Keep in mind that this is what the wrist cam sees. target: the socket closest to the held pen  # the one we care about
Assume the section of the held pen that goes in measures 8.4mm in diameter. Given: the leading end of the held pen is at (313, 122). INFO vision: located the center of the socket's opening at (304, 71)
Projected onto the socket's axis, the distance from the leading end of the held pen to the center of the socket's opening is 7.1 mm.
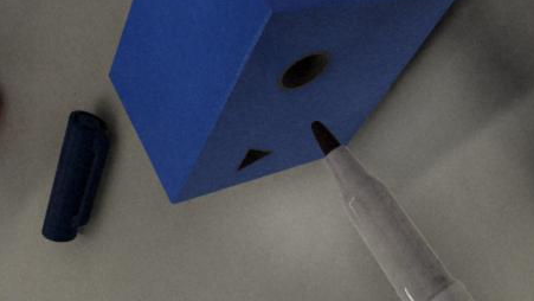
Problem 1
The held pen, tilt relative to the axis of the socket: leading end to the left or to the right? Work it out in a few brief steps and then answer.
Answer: Leading end at (313, 122)
30 mm back along its center line: (411, 266)
If it were straight, that would be at (406, 268)
The difference has a component of 6.0 px to the right
At about 6.24 px/mm, that's 6.0 / 6.24 = 1.0 mm
Its back end leans asin(1.0 / 30) = 2° that way, so its leading end points to the left
=> Left
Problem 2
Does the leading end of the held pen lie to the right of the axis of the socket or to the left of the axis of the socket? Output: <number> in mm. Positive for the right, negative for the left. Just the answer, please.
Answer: -3.5
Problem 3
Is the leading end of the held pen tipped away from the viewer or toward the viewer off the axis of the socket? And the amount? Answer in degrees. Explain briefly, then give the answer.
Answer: If it were straight, the held pen would be seen about 67° from end-on
It's seen about 71° from end-on
Its back end leans 71 - 67 = 4° away from the viewer, so its leading end points toward the viewer
=> 4° toward
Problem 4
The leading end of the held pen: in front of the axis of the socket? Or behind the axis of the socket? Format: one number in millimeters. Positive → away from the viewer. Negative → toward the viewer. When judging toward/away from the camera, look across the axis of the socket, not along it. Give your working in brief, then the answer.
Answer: Leading end at (313, 122), socket at (304, 71)
Gap along the axis ≈ 7.1 mm
Pushed straight in, it lands at (294, 91)
Its miss has a component of 11.7 px away from the viewer
Scale that way ≈ 2.45 px/mm
Offset = 11.7 / 2.45 = 4.8 mm
=> 4.8
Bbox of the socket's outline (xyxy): [281, 54, 327, 88]
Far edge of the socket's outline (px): (310, 80)
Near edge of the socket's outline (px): (298, 61)
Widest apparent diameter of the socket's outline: 52 px
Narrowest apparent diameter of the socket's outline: 23 px
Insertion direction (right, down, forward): [-0.53, -0.75, 0.40]
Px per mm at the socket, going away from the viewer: 2.5
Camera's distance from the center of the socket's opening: 11.8 cm
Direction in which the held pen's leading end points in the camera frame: [-0.57, -0.75, 0.34]
